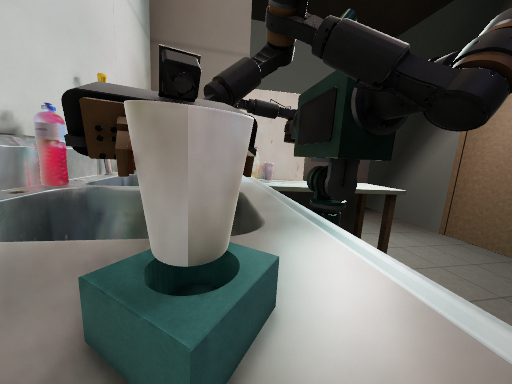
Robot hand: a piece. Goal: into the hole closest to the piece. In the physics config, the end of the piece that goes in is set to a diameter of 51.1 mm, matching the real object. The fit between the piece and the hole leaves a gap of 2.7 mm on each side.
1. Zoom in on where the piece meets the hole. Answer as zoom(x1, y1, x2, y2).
zoom(80, 90, 350, 360)
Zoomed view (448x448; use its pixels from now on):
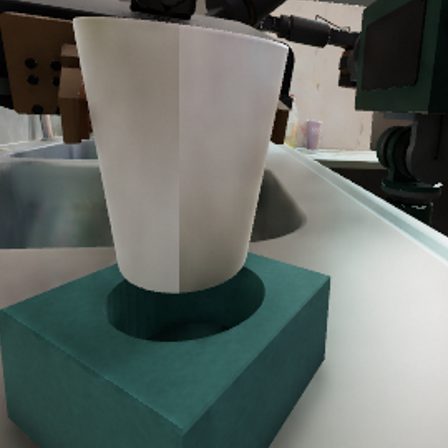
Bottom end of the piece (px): (185, 256)
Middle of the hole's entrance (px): (189, 291)
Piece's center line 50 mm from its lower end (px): (188, 120)
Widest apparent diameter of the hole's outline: 162 px
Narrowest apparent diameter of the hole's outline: 81 px
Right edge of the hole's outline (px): (263, 283)
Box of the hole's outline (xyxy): [104, 258, 264, 341]
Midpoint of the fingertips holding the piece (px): (190, 124)
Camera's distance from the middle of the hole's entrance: 14.0 cm
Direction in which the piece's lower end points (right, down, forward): [-0.10, 0.96, 0.26]
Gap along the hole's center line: 14.1 mm
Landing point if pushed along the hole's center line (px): (185, 292)
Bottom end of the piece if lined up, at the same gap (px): (189, 255)

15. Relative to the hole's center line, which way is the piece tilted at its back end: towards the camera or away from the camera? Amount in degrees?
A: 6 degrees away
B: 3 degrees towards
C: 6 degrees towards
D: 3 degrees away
C

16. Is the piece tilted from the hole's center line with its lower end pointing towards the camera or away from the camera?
Away

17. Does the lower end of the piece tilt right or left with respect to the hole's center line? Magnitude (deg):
Left, 1 degree
